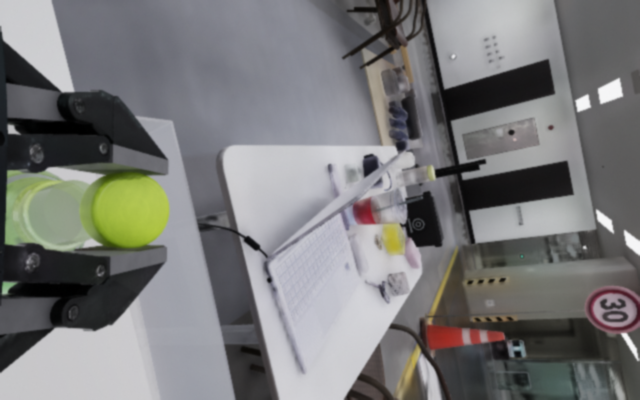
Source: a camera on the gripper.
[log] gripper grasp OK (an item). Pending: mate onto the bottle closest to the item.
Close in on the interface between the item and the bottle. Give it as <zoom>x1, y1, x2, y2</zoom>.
<zoom>30, 130, 200, 300</zoom>
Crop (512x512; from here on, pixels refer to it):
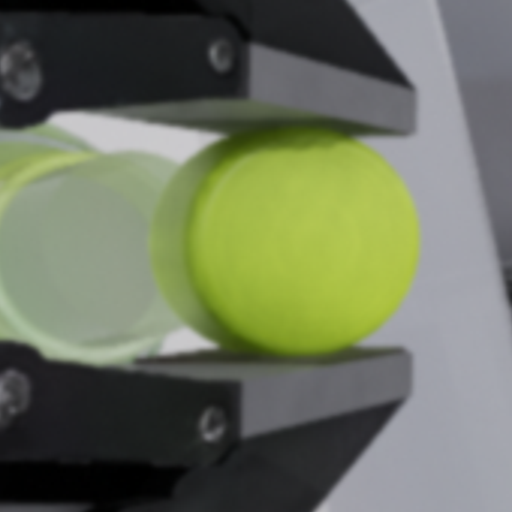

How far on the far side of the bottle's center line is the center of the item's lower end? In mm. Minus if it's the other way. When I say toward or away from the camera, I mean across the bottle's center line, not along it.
4.7

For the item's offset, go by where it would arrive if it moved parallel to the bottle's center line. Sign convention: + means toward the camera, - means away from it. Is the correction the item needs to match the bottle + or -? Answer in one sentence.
The correction is +.

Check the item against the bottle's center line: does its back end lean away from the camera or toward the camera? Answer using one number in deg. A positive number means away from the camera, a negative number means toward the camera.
-16

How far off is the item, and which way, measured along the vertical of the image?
4.2 mm toward the bottom

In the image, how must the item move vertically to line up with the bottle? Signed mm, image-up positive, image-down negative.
+4.2 mm

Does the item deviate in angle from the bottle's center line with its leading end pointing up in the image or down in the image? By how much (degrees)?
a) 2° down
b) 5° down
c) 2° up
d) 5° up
d
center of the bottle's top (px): [144, 243]
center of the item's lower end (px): [274, 242]
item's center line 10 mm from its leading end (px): [307, 241]
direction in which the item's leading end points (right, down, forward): [-0.76, 0.02, 0.65]
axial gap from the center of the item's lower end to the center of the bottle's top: 19.0 mm
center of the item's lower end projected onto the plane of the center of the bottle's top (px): [185, 264]
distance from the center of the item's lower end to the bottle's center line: 6.2 mm
